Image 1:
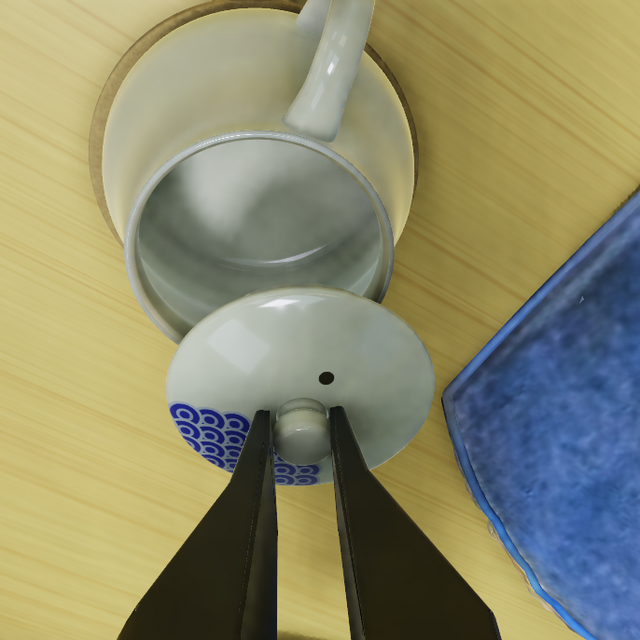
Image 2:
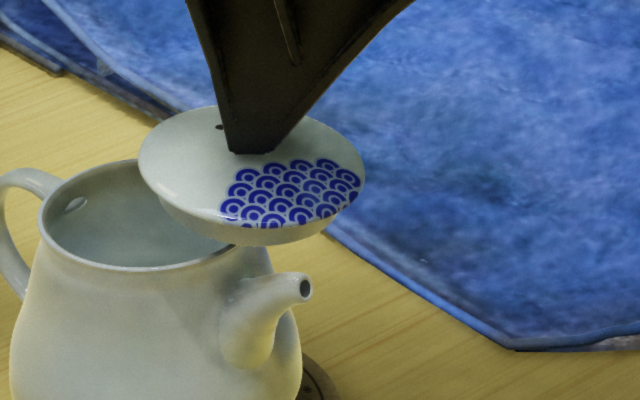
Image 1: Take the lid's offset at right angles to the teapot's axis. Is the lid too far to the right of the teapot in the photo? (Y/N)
Y
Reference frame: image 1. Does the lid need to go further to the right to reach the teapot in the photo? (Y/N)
N
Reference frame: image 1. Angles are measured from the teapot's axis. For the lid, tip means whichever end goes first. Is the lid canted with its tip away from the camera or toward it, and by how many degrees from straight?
Tip toward the camera, 6°
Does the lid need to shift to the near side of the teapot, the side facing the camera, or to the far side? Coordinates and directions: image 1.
near
